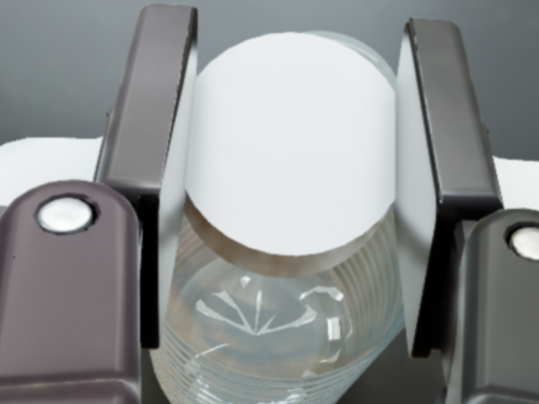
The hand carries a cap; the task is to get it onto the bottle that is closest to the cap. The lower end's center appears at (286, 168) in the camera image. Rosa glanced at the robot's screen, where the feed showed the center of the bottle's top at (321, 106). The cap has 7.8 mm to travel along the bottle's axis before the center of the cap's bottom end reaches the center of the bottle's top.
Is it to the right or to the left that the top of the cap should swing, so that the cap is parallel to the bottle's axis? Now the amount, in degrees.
0°
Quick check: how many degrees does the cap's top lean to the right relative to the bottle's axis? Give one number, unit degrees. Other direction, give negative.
0
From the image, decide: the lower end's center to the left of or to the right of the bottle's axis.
Left
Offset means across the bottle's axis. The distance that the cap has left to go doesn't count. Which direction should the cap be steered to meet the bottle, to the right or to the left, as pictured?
It should be steered to the right.
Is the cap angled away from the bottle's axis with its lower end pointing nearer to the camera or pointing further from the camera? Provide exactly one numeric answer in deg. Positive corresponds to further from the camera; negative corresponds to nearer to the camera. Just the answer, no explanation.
1
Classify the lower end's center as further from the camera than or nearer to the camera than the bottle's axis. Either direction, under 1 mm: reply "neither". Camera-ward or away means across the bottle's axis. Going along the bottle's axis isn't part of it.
Nearer
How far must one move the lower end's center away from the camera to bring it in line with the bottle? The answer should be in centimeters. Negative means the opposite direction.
1.33
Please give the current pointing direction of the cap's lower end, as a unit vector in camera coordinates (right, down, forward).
[-0.15, 0.45, 0.88]
